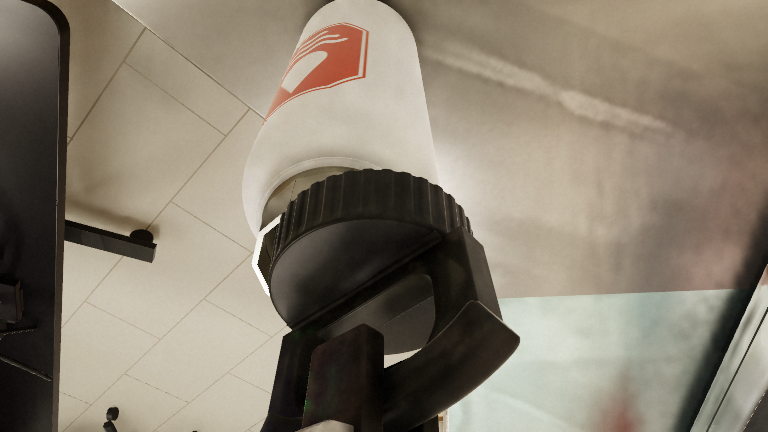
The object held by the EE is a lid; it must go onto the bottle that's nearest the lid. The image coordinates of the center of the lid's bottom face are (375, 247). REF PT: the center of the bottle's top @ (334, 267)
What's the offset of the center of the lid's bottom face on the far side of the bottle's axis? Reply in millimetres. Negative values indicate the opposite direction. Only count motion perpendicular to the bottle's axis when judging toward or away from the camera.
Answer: -17

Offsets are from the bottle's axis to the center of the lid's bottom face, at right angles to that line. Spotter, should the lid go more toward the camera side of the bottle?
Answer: No

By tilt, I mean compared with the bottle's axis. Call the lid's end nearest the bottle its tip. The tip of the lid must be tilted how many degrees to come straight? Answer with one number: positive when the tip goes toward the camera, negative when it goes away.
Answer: -4°
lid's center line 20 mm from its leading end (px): (374, 291)
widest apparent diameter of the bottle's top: 163 px
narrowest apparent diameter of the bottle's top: 120 px
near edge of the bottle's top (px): (336, 200)
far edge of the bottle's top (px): (331, 322)
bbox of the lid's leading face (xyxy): [276, 166, 472, 309]
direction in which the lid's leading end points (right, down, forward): [-0.01, -0.65, 0.76]
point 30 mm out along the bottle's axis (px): (327, 328)
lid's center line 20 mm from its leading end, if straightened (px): (374, 287)
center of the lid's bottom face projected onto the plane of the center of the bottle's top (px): (375, 234)
